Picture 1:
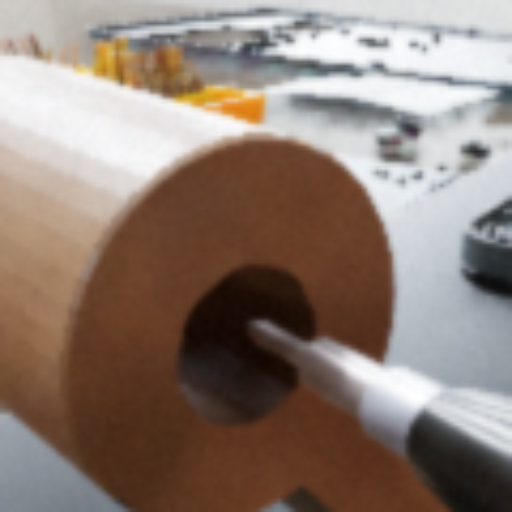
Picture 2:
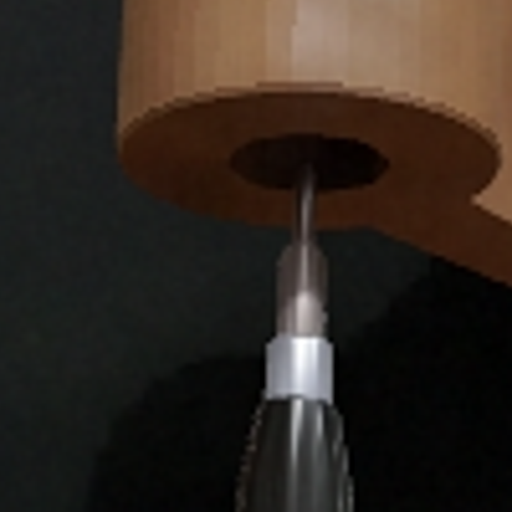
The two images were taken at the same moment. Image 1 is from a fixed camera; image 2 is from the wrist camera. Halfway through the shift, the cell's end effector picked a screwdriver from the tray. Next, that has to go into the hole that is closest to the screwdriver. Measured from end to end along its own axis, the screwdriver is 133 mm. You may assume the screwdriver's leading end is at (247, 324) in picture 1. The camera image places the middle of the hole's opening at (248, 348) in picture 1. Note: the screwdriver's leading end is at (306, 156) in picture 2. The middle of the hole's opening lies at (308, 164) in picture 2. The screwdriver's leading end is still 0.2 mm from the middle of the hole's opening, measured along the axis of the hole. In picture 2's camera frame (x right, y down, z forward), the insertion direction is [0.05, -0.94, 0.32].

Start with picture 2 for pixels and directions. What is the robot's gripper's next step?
Shift the screwdriver 2 mm further from the camera. Then guide it straight in.
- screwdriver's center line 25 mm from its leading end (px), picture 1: (473, 450)
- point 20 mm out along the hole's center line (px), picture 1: (419, 441)
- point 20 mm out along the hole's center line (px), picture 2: (302, 388)
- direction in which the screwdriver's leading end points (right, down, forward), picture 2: [0.06, -0.95, 0.31]
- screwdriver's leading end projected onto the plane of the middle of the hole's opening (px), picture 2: (306, 154)
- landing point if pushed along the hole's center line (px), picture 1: (246, 323)
